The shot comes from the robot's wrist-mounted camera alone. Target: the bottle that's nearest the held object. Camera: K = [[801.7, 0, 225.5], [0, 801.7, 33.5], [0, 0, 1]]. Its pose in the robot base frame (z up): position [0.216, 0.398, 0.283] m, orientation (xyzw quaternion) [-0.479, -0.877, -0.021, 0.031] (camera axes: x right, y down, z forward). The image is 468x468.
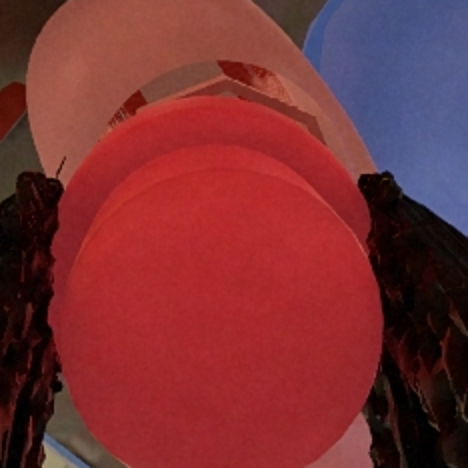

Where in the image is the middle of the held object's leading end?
(208, 250)

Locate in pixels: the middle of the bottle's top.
(224, 204)

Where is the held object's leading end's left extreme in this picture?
(52, 253)

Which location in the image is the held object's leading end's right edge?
(361, 247)

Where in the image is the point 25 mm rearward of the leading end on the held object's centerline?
(222, 326)

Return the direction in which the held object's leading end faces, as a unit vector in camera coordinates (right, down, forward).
[-0.07, 0.01, 1.00]

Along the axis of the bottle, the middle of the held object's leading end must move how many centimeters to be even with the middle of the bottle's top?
Can't tell exactly when looking along the axis: about 0.00 to 1.10 cm. A side view would settle it.

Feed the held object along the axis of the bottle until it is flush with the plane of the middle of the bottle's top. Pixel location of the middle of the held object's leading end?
(207, 243)

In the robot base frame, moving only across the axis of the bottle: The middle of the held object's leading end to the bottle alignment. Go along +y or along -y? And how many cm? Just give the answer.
-y, 0.08 cm

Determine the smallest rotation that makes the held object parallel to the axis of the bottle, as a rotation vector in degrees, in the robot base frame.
[-1, 0, 0]

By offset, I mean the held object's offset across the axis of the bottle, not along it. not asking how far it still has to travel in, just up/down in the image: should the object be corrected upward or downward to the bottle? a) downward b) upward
b

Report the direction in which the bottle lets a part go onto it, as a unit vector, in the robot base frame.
[0.00, 0.00, -1.00]

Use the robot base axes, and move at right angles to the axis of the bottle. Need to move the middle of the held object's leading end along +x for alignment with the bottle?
no
